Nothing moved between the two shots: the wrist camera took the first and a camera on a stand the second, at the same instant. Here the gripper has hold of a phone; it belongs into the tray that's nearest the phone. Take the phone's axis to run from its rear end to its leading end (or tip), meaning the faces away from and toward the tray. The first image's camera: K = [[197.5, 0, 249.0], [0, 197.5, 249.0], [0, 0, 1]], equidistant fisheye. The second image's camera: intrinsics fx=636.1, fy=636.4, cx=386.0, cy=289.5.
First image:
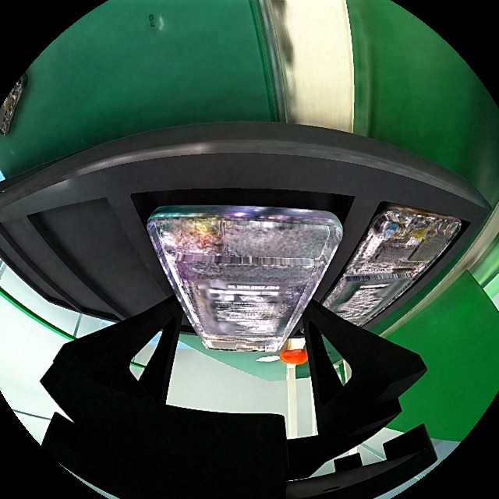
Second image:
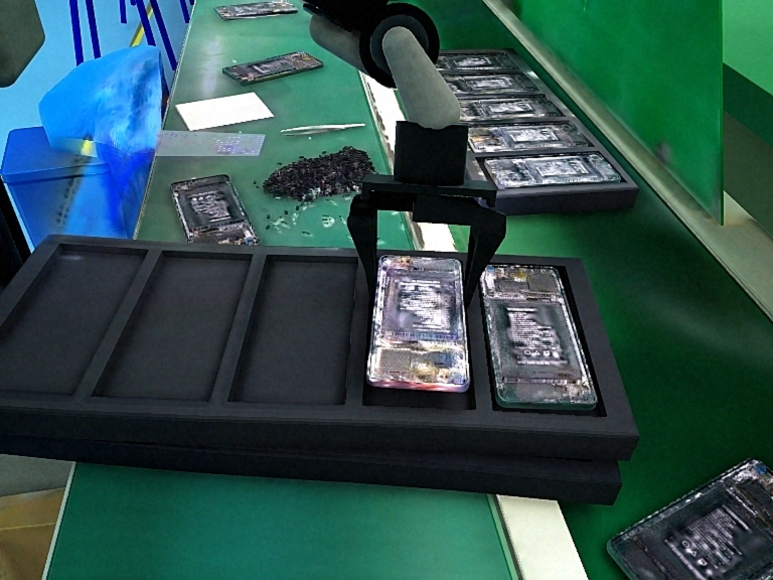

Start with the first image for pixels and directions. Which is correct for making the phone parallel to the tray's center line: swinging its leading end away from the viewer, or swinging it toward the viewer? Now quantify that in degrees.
4° toward
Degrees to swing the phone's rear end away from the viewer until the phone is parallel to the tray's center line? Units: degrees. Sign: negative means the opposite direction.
4
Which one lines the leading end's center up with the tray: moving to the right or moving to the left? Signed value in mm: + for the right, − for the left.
-0.2
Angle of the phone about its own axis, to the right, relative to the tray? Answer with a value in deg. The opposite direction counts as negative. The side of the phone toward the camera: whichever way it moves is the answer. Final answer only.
1
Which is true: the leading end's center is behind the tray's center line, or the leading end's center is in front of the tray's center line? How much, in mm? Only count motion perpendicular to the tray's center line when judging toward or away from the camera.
0.1 mm behind
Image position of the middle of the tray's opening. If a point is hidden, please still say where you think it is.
(242, 302)
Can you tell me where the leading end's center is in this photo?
(242, 311)
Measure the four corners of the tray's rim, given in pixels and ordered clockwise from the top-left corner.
(129, 192), (353, 193), (283, 335), (206, 333)
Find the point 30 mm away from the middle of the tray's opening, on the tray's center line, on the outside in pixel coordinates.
(241, 344)
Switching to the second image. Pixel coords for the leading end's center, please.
(418, 318)
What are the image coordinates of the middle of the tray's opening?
(417, 324)
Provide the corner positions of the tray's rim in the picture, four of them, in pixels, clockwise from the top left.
(372, 257), (462, 262), (477, 411), (360, 405)
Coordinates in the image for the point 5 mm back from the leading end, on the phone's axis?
(419, 313)
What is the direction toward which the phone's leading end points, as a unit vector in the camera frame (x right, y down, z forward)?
[-0.04, 0.81, 0.59]
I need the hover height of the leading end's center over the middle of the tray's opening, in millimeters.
6.6
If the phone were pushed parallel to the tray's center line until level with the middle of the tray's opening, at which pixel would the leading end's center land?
(418, 324)
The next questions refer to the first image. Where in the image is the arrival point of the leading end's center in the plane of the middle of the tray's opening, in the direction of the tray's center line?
(243, 302)
